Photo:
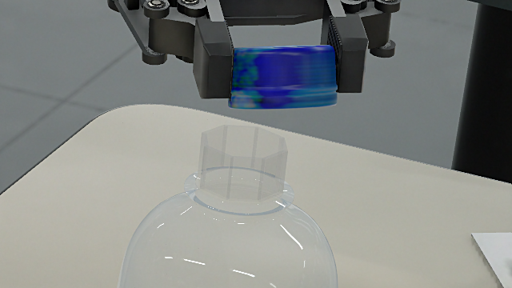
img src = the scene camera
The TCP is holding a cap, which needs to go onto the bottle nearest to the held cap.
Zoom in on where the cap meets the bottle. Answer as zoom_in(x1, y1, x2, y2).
zoom_in(90, 0, 370, 280)
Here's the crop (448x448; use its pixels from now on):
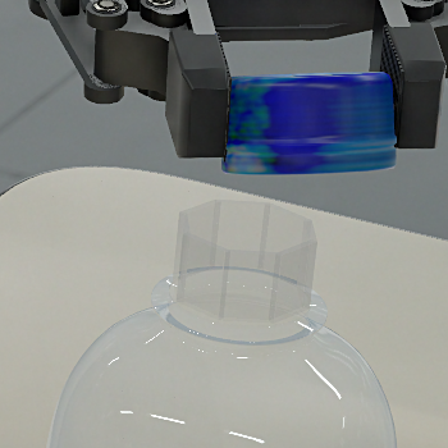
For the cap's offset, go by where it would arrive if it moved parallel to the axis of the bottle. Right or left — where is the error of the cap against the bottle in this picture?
Right
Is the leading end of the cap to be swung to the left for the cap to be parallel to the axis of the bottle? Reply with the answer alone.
yes
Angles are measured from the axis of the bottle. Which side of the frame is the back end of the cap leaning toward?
Left
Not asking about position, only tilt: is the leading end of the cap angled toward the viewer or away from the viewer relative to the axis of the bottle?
toward
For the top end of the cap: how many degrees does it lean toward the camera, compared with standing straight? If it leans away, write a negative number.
-19°
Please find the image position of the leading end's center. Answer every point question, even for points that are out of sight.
[309, 169]
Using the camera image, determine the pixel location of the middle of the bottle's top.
[247, 226]
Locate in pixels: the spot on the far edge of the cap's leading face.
[312, 165]
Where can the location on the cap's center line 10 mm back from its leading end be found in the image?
[307, 114]
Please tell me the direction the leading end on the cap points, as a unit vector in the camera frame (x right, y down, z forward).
[0.03, 1.00, 0.07]
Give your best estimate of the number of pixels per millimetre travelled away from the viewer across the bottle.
2.1
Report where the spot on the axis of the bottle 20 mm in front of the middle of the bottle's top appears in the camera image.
[258, 124]
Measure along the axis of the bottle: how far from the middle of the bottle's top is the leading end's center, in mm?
12 mm
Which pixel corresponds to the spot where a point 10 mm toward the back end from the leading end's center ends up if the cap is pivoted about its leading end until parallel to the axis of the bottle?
[315, 118]
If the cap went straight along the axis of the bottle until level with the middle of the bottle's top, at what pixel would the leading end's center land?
[301, 232]
